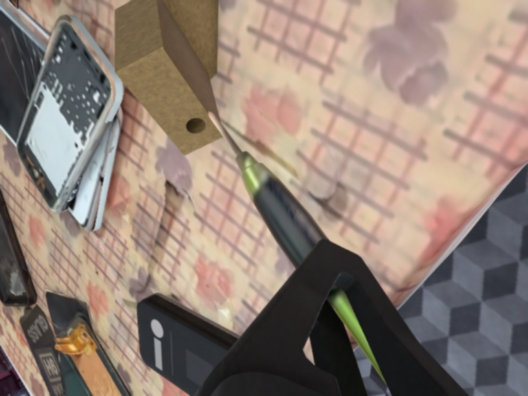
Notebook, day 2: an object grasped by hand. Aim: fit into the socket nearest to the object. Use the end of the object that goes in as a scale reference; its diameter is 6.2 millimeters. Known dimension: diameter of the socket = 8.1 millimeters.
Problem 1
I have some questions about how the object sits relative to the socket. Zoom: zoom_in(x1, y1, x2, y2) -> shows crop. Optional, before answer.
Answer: zoom_in(170, 70, 270, 170)
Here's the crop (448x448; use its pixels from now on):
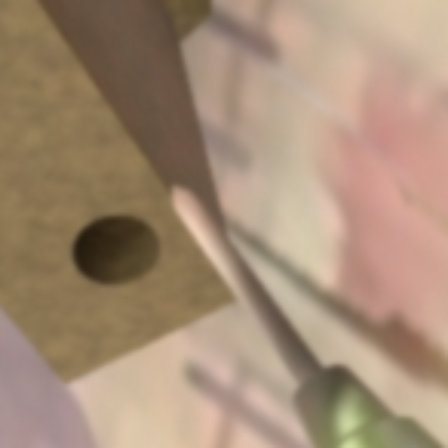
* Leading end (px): (174, 186)
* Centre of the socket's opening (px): (116, 250)
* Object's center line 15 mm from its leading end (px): (254, 297)
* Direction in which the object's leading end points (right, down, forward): [-0.51, -0.72, 0.47]
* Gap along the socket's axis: 2.0 mm
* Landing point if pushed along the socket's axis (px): (171, 172)
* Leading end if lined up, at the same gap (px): (119, 264)

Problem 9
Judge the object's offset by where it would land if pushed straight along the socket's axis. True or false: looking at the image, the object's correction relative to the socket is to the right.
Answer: False

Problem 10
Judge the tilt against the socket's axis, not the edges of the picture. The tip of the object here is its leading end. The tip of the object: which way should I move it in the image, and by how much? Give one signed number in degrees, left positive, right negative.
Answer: -17.8°

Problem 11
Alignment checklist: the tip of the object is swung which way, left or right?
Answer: left

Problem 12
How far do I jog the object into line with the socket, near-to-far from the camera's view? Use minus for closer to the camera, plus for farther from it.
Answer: +7.4 mm

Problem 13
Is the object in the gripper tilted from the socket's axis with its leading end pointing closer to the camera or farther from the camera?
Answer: Closer

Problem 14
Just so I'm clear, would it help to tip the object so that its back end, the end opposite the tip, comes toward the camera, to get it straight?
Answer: Yes
